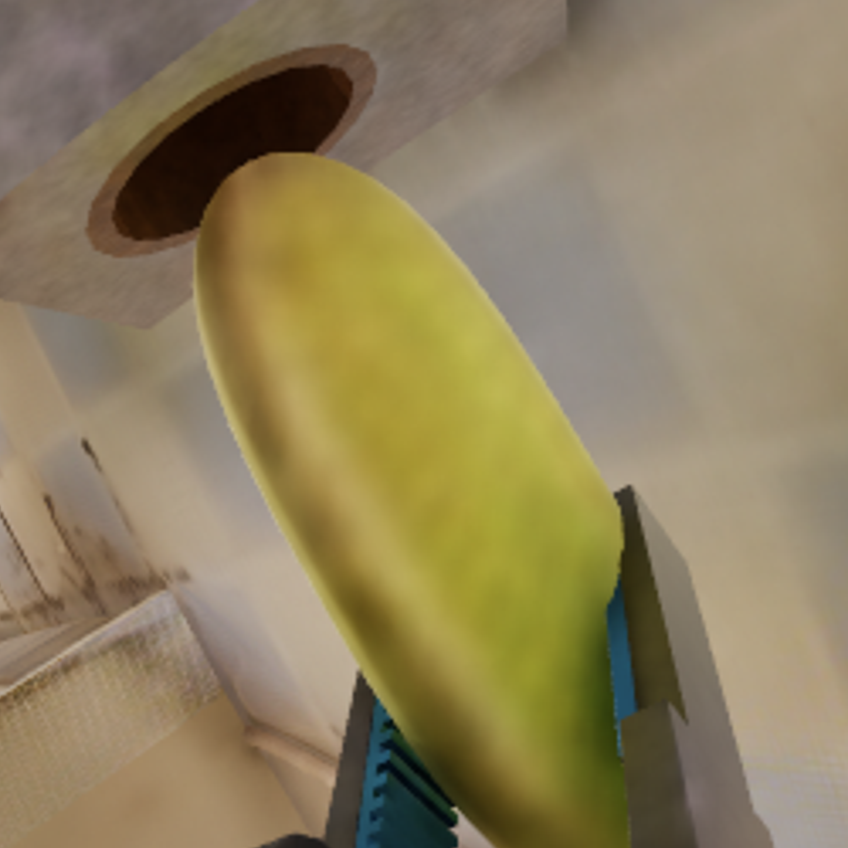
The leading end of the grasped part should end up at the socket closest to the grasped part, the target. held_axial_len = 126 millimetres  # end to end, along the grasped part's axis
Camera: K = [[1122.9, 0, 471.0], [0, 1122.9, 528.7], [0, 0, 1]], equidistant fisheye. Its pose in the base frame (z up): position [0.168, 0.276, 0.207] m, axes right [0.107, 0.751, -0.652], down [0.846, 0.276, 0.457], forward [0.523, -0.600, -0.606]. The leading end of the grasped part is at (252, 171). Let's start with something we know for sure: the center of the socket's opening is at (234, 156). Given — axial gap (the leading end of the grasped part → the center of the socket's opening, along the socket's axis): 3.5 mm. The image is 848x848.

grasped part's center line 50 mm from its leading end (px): (408, 446)
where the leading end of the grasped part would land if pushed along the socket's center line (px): (240, 154)
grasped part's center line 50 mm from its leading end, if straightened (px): (431, 436)
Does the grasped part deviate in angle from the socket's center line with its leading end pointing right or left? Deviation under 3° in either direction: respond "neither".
right
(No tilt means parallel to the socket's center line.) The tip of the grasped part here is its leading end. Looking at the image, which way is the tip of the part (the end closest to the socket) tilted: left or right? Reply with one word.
right
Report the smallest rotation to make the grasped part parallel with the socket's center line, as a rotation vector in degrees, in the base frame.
[-4, 5, -1]
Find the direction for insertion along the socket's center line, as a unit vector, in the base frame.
[-0.78, -0.63, 0.00]
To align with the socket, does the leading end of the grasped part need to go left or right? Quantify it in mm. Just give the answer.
left, 1.0 mm
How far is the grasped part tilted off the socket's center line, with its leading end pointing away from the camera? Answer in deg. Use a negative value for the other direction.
5
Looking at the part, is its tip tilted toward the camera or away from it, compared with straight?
away
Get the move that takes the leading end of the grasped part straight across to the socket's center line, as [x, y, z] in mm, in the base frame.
[0.1, -0.1, 1.2]
